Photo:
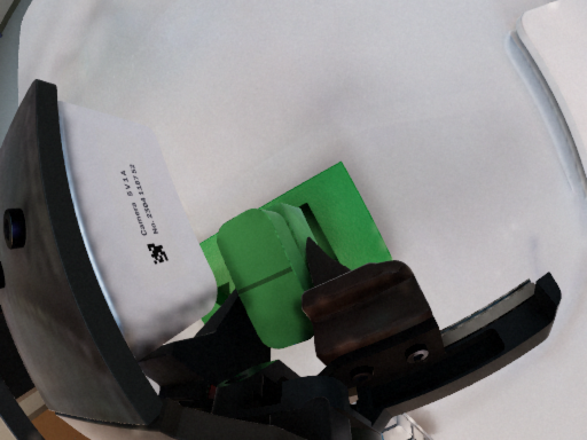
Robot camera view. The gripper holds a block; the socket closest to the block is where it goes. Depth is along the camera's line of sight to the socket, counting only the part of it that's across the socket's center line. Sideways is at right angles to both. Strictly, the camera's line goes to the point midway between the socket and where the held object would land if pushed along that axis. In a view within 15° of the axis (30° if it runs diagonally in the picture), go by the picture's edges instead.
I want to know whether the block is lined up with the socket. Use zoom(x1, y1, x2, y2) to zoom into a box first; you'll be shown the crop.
zoom(190, 140, 420, 370)
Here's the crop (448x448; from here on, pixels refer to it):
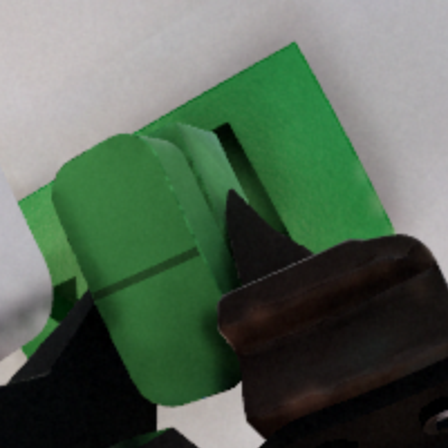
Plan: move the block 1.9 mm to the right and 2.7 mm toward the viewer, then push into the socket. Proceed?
Not yet. Tilt the block's rear end 8.8 deg to the right and 6.2 deg away from the viewer, pivoting on its leading end. Then make that move, and slide it straight in.
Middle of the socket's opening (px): [231, 223]
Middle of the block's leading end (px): [213, 242]
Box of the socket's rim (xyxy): [148, 121, 314, 316]
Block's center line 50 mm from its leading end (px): [155, 269]
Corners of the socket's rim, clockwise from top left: [148, 164], [227, 121], [314, 281], [234, 316]
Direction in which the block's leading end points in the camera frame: [0.28, 0.04, 0.96]
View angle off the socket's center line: 17.4 deg
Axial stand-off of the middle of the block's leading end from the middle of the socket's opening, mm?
Unclear at this size: about 13 to 32 mm. A closer look would help.
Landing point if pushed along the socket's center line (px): [223, 227]
